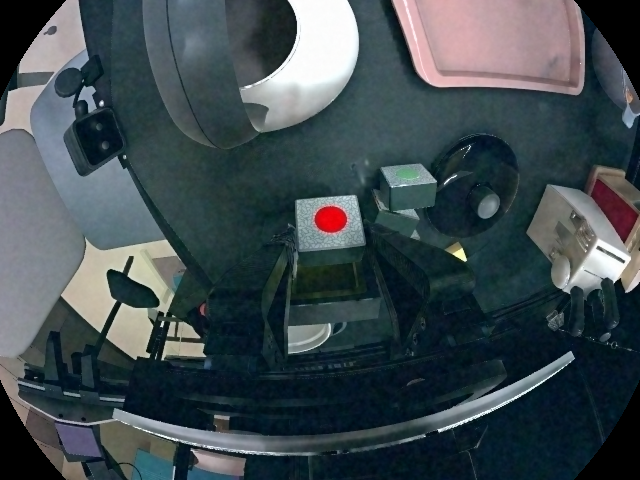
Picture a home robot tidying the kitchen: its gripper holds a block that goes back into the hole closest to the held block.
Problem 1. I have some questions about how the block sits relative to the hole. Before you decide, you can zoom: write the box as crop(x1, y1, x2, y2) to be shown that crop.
crop(240, 200, 390, 350)
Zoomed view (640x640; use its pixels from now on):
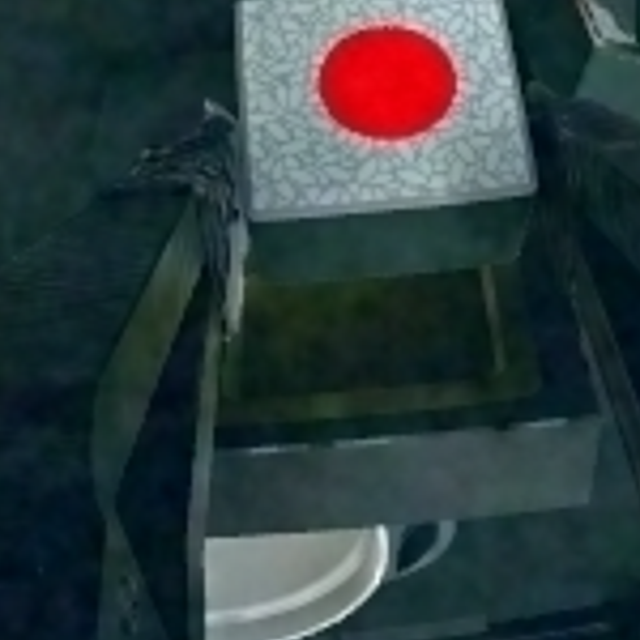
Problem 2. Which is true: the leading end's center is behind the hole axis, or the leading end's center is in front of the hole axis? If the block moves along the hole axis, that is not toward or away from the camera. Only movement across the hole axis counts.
Behind
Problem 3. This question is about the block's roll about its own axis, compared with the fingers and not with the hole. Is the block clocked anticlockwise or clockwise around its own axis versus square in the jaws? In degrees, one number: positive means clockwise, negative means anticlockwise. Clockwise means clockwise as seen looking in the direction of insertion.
-1
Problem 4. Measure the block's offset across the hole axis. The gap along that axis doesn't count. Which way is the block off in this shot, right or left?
It's off to the right.
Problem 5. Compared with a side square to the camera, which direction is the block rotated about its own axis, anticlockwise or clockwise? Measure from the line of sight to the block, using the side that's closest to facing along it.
Anticlockwise
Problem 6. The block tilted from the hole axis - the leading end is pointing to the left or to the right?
Left
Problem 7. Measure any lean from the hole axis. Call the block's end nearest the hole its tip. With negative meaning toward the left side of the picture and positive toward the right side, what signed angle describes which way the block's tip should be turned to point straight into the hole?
+4°
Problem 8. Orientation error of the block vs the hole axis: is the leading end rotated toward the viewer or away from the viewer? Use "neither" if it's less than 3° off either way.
Away
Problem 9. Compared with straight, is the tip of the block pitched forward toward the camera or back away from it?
The tip is pitched back away from the camera.
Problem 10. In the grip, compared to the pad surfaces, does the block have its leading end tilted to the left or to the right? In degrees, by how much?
0°
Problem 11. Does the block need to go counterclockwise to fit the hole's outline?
No
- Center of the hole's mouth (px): (360, 289)
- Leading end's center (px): (378, 170)
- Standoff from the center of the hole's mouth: 13.5 mm
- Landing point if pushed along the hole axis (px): (384, 236)
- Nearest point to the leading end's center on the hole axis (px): (352, 223)
